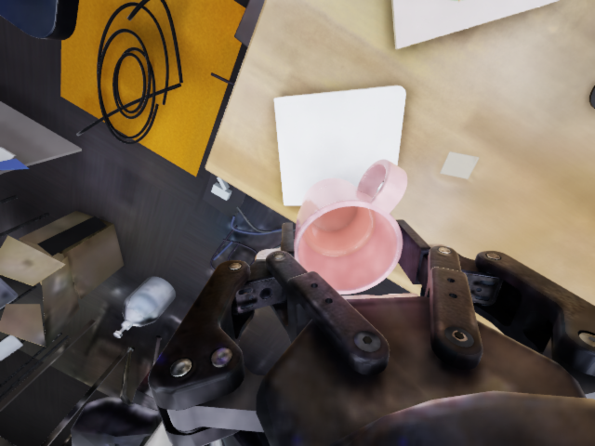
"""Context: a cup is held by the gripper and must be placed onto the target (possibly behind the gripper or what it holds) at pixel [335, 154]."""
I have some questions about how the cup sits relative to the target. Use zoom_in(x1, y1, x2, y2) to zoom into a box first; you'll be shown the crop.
zoom_in(180, 40, 530, 390)
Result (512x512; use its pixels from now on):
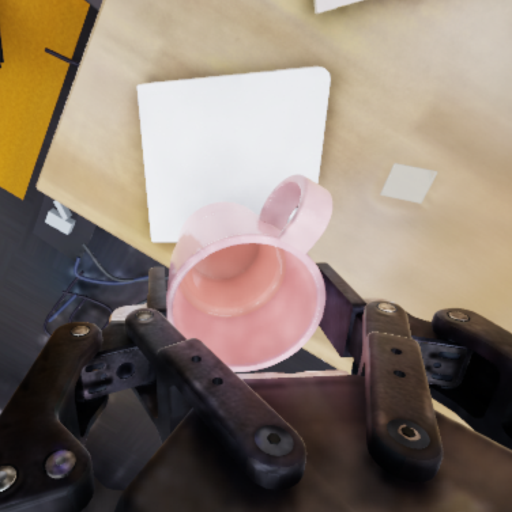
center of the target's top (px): (227, 167)
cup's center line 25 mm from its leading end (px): (228, 264)
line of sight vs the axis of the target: 16°
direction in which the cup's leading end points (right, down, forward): [-0.03, -0.45, 0.89]
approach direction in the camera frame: [0.22, -0.48, 0.85]

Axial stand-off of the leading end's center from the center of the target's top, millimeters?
Can't tell exactly at this size: probably 8 to 32 mm. A closer look would help.
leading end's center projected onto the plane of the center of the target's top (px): (226, 224)
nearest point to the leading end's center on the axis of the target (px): (222, 181)

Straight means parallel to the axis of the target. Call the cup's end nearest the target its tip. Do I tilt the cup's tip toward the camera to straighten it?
Yes.

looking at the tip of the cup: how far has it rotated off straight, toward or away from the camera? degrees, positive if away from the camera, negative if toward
+6°

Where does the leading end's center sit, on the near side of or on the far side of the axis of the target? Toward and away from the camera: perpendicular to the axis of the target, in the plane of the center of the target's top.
far side

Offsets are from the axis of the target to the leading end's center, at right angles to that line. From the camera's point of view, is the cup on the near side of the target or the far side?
The far side.
